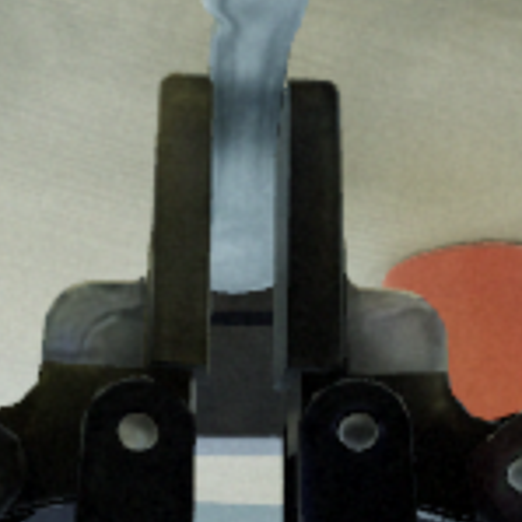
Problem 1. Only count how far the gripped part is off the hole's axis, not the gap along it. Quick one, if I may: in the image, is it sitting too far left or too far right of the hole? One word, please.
left
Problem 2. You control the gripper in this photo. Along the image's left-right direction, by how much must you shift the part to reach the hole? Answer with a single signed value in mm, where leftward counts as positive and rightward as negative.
-5 mm
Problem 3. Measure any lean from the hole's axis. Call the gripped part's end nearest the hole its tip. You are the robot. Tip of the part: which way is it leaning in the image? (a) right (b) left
a
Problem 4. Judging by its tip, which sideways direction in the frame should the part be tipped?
Left
